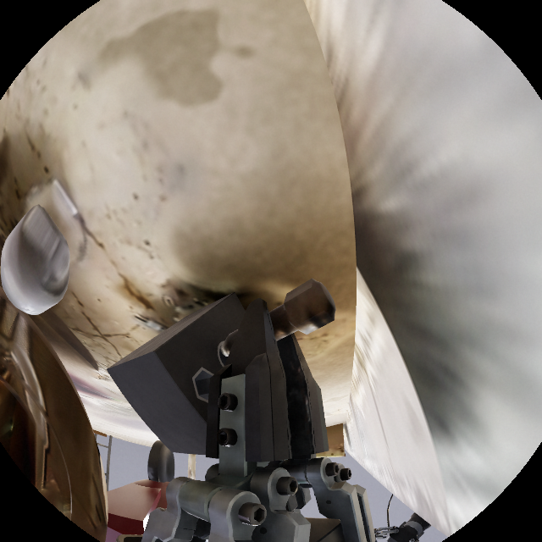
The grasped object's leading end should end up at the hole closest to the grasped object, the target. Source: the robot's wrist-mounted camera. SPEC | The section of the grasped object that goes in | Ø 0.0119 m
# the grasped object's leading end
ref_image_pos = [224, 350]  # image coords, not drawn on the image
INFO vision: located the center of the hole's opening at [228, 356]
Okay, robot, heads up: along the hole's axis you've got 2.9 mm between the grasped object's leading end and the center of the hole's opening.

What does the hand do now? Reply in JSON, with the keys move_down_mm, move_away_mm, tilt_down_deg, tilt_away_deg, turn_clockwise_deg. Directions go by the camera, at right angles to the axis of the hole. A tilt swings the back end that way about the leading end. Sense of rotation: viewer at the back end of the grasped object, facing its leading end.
{"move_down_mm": 3.2, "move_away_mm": 5.6, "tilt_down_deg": 5, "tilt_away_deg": 5, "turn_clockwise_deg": 0}
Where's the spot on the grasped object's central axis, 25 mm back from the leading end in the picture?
[266, 330]
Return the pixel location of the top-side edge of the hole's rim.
[223, 343]
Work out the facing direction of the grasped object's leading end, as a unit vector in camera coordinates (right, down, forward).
[-0.79, 0.52, 0.33]
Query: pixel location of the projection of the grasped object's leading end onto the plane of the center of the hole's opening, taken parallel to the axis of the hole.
[219, 352]
